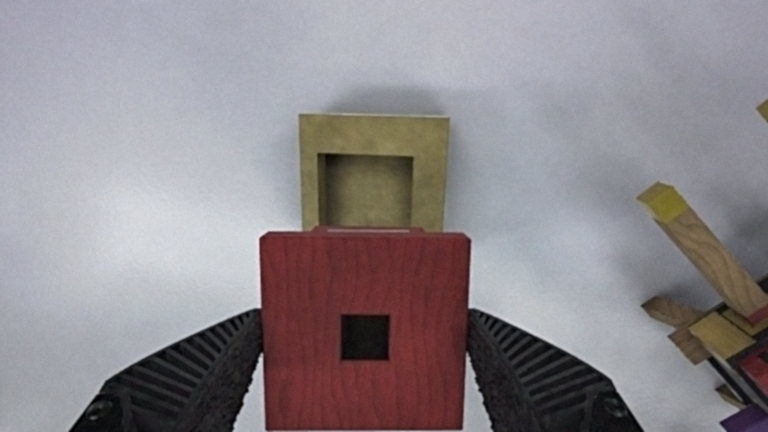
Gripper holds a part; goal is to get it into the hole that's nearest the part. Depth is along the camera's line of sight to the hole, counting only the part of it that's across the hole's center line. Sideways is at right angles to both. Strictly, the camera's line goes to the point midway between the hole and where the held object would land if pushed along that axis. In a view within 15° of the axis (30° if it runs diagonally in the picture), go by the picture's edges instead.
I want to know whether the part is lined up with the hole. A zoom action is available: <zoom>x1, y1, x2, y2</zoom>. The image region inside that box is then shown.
<zoom>210, 60, 550, 400</zoom>
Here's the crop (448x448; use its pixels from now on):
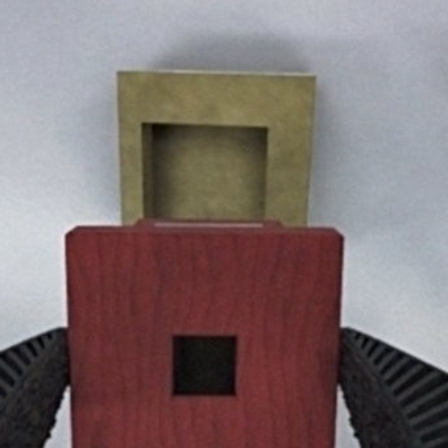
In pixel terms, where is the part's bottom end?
(208, 288)
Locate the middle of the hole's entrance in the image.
(203, 187)
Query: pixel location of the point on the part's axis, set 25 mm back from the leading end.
(207, 310)
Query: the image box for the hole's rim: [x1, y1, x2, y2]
[140, 122, 268, 250]
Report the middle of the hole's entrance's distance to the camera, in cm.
23.6 cm
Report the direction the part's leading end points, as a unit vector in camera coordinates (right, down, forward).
[-0.02, -0.14, 0.99]
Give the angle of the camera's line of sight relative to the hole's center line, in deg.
16
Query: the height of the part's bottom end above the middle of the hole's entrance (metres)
0.0412
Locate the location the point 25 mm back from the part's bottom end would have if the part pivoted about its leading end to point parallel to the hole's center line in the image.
(196, 318)
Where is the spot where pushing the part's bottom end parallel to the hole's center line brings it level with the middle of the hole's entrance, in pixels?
(223, 251)
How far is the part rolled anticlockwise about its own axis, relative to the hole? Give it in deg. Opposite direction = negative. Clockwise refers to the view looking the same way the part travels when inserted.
1
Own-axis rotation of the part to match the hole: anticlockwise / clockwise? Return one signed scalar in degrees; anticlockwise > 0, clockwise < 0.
-1
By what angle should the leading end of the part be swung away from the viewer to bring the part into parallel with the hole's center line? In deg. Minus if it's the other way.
-10
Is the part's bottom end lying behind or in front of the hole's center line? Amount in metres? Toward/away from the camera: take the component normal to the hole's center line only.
0.0226 m behind
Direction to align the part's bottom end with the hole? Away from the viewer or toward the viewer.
Toward
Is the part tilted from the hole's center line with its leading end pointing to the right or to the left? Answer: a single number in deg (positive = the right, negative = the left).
-4
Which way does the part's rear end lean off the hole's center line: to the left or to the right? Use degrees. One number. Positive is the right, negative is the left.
4
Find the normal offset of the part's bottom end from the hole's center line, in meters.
0.0314
